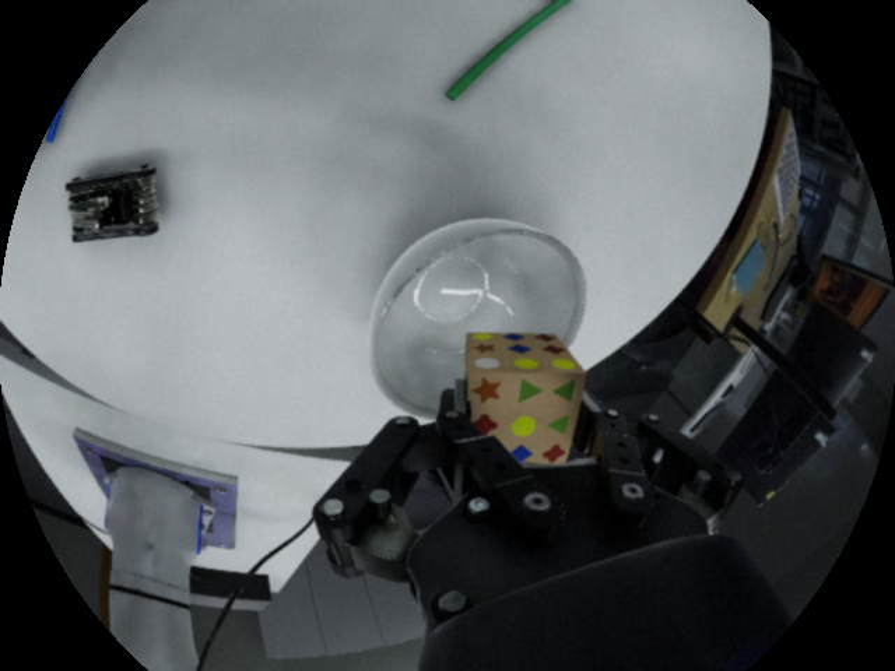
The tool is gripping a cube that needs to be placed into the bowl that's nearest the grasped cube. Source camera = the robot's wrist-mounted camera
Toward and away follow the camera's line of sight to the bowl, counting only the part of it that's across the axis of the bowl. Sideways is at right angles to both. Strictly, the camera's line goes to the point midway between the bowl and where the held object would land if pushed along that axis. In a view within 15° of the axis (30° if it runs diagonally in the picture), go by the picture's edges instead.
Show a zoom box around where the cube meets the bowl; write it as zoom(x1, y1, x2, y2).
zoom(330, 100, 720, 490)
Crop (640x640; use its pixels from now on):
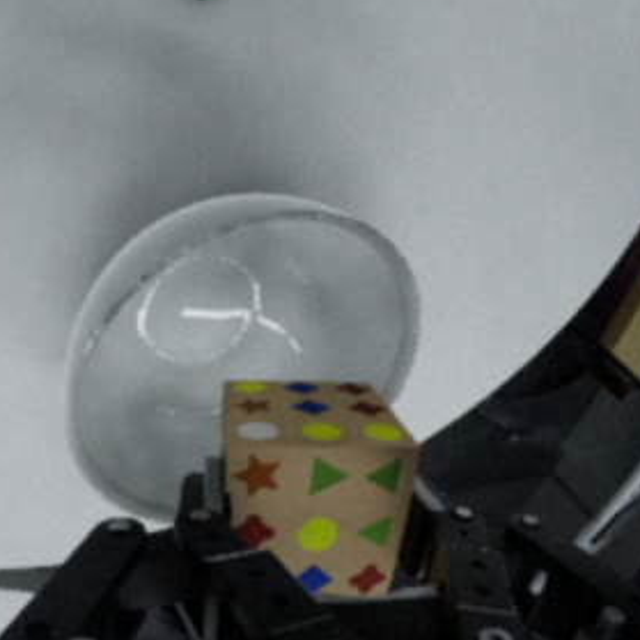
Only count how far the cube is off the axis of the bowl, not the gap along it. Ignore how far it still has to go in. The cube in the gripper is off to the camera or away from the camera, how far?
Away from the camera, 8.7 mm.
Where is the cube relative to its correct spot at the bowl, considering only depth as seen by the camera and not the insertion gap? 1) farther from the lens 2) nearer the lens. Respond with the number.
1
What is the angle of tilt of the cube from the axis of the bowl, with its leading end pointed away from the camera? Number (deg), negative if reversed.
29
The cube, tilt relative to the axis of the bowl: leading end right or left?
right
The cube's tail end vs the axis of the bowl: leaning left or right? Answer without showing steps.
left
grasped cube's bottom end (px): (291, 447)
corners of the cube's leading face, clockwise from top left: (222, 378), (367, 381), (349, 506), (219, 507)
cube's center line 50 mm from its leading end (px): (314, 522)
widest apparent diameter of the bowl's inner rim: 372 px
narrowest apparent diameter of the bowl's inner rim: 257 px
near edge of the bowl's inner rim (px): (167, 264)
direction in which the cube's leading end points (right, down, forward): [0.04, -0.32, 0.95]
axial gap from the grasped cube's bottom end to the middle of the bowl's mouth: 19.9 mm
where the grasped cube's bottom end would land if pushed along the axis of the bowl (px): (268, 414)
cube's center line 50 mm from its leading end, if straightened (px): (361, 550)
